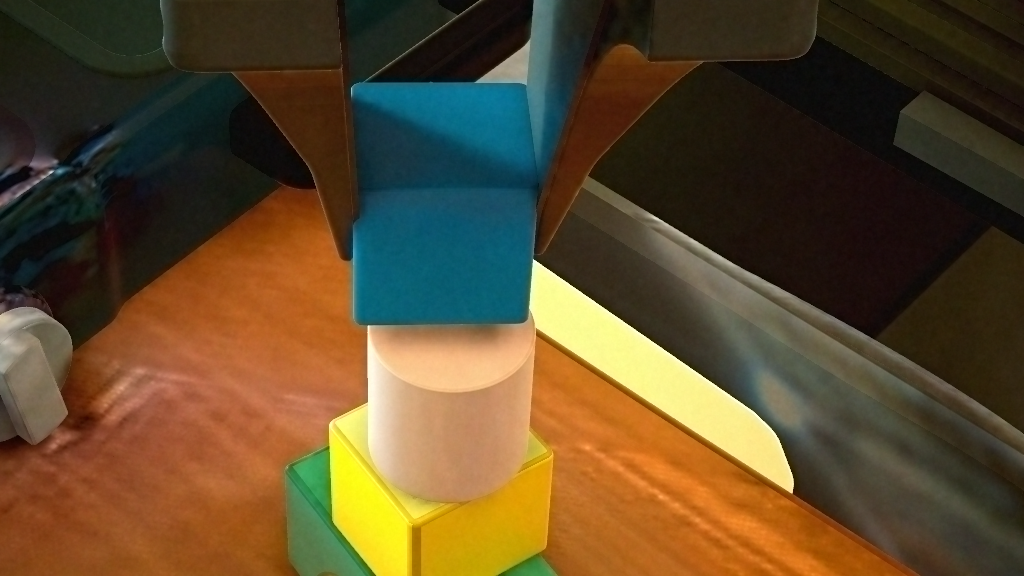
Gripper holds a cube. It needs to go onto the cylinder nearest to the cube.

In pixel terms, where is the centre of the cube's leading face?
(438, 269)
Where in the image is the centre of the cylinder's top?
(451, 327)
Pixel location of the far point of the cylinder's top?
(453, 267)
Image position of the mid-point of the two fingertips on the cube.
(447, 244)
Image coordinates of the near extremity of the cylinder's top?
(450, 391)
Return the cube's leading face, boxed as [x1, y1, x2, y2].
[352, 214, 529, 327]
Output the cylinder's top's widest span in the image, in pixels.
168 px
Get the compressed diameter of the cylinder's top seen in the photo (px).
122 px
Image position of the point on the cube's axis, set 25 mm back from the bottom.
(441, 152)
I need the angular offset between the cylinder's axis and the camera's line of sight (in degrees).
43.1°
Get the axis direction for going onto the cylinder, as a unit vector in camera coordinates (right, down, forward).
[-0.04, 0.70, 0.72]
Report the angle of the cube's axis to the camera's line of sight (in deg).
49.5°
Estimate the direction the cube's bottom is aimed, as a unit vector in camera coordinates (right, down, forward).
[-0.04, 0.75, 0.65]
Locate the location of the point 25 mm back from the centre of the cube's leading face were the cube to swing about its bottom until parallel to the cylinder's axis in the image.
(441, 161)
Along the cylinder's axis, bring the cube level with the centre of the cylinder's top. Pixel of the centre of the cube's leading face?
(437, 291)
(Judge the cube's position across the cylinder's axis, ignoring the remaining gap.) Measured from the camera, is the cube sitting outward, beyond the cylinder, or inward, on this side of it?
Outward
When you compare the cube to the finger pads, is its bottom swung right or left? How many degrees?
0.0°
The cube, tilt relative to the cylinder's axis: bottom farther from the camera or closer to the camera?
closer
